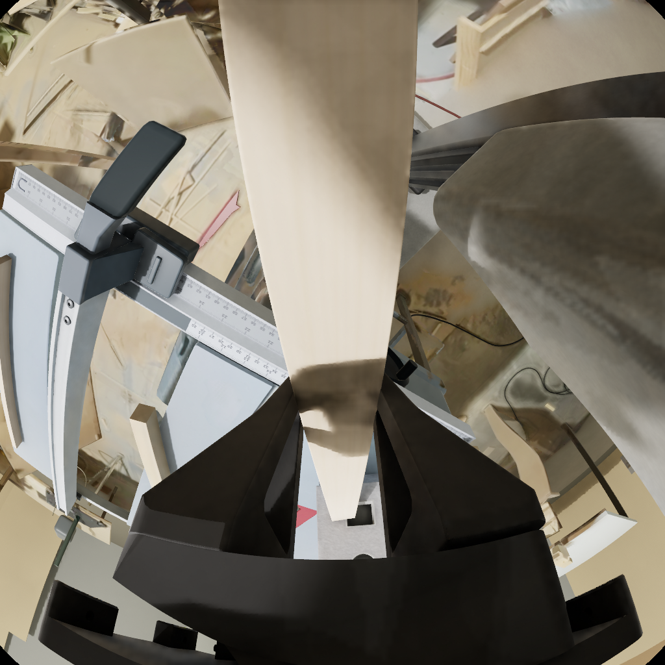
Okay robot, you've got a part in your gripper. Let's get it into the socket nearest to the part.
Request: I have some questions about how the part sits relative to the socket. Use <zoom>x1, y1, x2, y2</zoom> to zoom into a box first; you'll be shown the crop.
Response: <zoom>290, 440, 390, 540</zoom>
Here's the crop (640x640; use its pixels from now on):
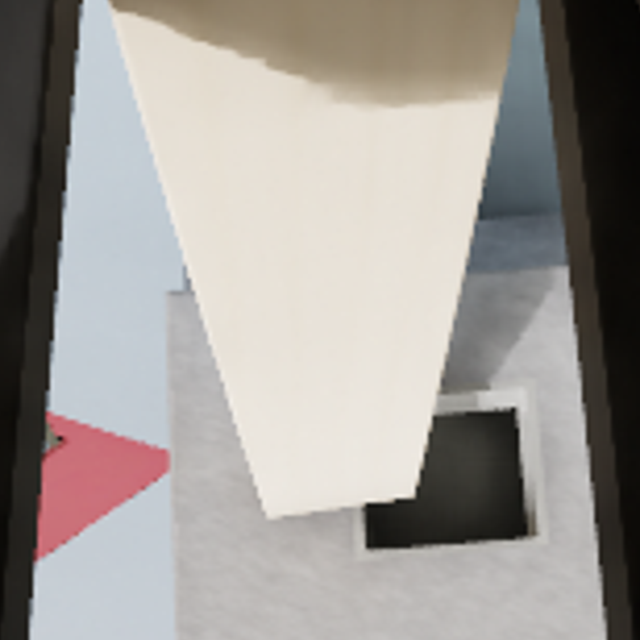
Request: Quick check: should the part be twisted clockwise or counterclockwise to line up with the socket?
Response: clockwise
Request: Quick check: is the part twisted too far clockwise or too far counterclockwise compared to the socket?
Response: counterclockwise
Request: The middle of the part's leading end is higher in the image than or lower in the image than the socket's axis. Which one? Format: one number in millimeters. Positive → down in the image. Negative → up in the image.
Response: -5
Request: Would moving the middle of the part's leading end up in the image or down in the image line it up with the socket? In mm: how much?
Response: 5 mm down
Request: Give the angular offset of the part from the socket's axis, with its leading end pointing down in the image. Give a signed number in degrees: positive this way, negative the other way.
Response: 1.1
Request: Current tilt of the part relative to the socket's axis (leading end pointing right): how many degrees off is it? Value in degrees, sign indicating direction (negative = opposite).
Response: -0.6
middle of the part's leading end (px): (330, 444)
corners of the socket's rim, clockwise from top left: (356, 400), (525, 387), (538, 537), (365, 551)
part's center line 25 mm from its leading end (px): (329, 421)
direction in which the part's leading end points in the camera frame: [0.04, 0.66, 0.75]
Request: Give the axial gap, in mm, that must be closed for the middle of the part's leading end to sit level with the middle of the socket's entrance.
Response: Hard to tell from nearly end-on: roughly 0 to 8 mm. A side view would help.
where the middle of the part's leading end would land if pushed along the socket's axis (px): (330, 444)
